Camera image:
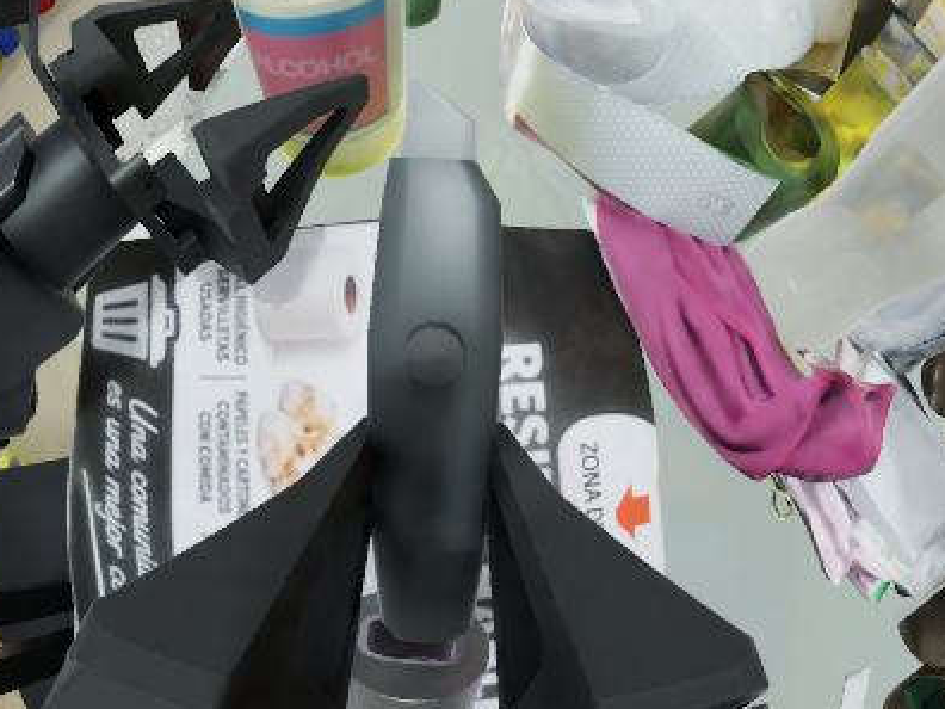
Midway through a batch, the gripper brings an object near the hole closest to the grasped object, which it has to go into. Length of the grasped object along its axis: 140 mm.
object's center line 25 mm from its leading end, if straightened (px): (436, 573)

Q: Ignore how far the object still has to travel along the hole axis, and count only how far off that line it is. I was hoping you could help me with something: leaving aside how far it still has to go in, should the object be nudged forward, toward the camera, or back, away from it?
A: back

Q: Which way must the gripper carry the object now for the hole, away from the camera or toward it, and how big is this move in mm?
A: Away from the camera, 2.0 mm.
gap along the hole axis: 8.5 mm
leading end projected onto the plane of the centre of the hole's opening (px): (424, 646)

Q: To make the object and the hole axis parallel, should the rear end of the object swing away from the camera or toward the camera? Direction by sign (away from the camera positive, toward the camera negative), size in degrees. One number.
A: 0
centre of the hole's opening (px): (411, 639)
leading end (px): (426, 630)
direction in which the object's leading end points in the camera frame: [-0.05, 0.99, 0.09]
